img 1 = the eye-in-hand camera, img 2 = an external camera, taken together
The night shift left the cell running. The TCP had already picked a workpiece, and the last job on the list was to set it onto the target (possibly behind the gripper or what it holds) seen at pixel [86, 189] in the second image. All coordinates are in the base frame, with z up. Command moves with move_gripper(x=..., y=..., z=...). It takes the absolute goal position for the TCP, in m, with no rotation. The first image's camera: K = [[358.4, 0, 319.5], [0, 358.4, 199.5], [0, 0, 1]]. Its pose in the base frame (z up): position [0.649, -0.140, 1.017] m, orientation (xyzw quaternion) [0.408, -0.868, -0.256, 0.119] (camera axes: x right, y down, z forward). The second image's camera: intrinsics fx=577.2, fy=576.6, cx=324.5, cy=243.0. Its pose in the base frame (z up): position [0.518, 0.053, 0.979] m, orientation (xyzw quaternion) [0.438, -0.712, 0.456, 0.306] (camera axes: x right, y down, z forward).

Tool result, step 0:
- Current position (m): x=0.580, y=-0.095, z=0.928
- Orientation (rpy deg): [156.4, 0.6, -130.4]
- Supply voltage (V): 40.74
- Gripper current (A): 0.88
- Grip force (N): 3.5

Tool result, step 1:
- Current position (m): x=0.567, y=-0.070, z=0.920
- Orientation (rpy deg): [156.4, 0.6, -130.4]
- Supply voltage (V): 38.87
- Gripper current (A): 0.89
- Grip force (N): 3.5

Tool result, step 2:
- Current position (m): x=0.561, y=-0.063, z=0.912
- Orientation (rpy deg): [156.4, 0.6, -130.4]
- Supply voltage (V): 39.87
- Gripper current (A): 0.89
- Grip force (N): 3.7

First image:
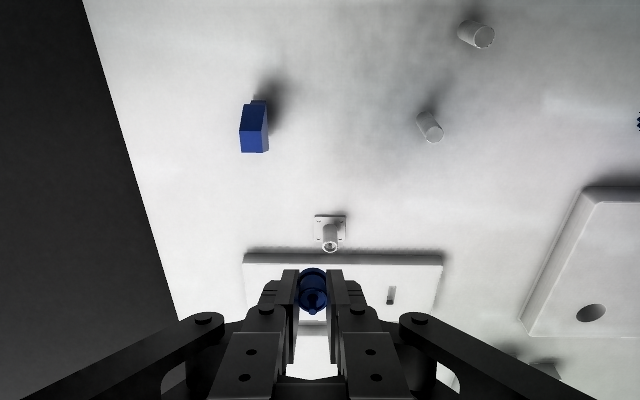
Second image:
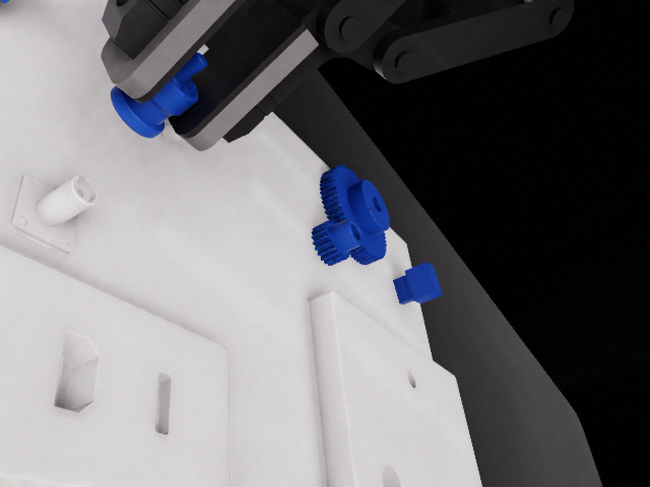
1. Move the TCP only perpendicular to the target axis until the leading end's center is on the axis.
move_gripper(x=0.553, y=-0.068, z=0.912)
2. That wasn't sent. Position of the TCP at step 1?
x=0.567, y=-0.070, z=0.920
